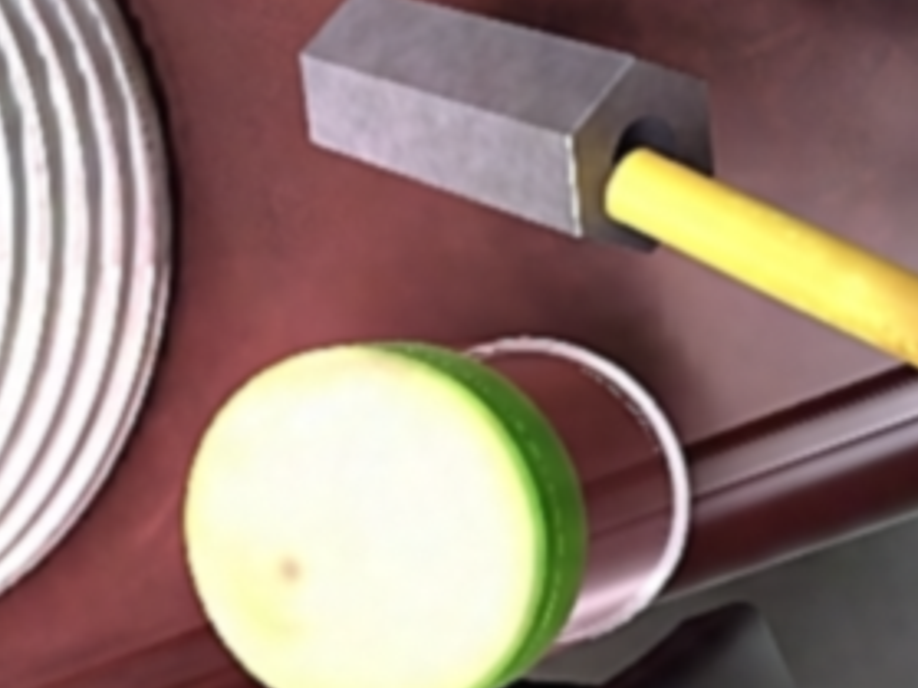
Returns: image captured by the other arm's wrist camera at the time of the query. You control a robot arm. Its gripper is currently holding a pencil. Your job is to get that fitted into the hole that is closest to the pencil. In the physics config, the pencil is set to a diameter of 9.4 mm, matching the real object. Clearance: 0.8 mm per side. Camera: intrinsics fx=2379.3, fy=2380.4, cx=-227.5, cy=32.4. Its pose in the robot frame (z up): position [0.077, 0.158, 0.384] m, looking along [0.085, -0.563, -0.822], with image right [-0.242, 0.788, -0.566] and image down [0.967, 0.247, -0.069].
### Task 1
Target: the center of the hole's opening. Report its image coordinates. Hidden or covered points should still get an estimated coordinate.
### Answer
(644, 157)
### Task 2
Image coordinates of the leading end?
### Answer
(630, 183)
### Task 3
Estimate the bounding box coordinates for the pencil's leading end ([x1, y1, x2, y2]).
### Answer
[605, 148, 655, 218]
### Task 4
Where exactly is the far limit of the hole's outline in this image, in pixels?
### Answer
(672, 166)
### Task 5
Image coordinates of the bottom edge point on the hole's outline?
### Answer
(630, 198)
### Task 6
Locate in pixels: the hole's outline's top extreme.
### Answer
(658, 116)
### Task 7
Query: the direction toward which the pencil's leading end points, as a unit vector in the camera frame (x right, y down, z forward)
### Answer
[-0.57, -0.35, 0.74]
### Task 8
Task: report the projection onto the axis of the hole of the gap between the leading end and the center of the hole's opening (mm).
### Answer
2.9 mm
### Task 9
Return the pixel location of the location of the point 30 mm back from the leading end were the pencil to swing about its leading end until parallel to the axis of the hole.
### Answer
(832, 248)
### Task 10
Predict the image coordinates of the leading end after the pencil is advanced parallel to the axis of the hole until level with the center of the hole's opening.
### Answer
(612, 177)
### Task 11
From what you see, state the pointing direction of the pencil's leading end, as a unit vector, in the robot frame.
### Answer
[-0.14, -0.95, -0.27]
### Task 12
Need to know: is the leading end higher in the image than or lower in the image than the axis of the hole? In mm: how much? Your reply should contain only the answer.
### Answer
Lower, 3.7 mm
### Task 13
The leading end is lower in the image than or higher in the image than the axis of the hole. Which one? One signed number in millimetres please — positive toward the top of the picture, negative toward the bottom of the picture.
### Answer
-3.7
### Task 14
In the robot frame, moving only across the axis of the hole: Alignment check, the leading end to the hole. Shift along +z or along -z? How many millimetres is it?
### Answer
-z, 4.0 mm
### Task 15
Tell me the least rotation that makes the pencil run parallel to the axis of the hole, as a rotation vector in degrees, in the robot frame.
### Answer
[11, -4, 7]
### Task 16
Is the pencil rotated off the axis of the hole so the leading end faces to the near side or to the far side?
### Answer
Near side
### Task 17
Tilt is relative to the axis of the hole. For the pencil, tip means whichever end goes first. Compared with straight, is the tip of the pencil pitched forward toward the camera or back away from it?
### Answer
The tip is pitched forward toward the camera.
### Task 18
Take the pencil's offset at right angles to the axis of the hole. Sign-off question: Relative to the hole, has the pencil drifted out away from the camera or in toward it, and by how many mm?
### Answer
In toward the camera, 4.2 mm
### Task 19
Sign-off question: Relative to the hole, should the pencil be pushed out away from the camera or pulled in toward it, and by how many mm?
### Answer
Out away from the camera, 4.2 mm
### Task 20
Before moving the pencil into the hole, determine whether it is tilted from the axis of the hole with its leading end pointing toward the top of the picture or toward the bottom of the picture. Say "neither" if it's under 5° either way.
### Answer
Up
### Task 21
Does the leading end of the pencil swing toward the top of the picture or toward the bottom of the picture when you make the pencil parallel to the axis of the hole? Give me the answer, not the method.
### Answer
Down
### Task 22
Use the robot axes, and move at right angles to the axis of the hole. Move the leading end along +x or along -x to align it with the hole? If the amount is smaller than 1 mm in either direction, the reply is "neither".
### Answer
-x
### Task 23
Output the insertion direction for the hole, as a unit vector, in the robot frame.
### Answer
[0.00, -0.89, -0.45]
